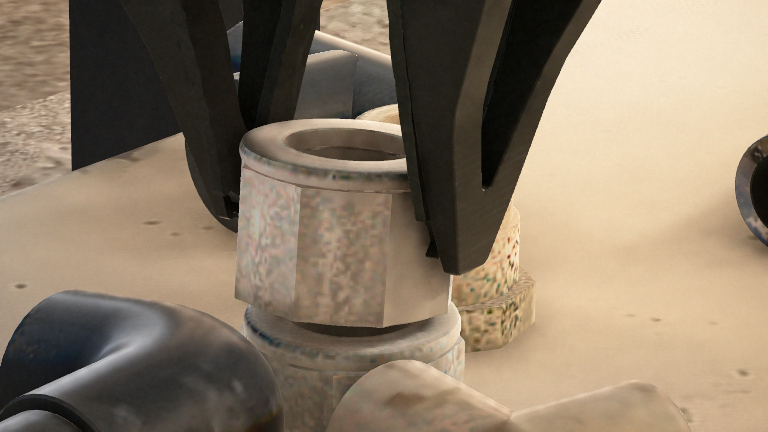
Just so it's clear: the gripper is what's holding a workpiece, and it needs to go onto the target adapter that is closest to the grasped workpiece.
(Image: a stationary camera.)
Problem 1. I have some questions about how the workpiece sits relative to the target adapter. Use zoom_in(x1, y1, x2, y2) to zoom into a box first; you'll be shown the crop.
zoom_in(150, 22, 560, 432)
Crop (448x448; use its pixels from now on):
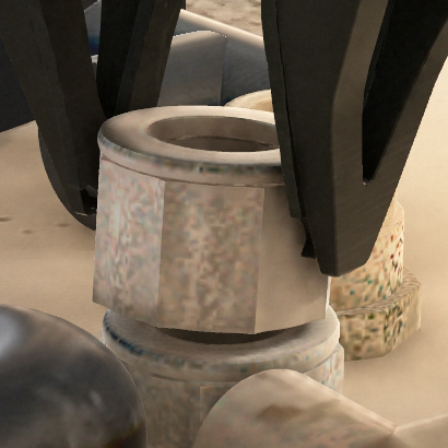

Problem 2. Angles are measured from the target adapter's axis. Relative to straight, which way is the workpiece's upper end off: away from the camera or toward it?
Its upper end is off away from the camera.

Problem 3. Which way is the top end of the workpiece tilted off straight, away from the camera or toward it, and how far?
Away from the camera, 5 degrees

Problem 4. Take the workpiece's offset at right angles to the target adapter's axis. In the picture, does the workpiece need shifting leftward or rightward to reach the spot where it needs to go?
It needs shifting rightward.

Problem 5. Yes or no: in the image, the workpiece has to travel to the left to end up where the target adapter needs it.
No

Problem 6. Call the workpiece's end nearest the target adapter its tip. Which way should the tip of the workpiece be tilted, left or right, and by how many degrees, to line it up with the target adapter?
Right, 3 degrees
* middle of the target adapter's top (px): x=220, y=316
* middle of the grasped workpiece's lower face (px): x=210, y=297
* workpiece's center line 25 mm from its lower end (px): x=220, y=145
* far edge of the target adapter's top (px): x=221, y=273
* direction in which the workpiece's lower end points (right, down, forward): [-0.07, 0.96, 0.26]
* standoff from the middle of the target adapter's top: 3.0 mm
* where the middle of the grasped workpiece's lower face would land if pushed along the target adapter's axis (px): x=210, y=315
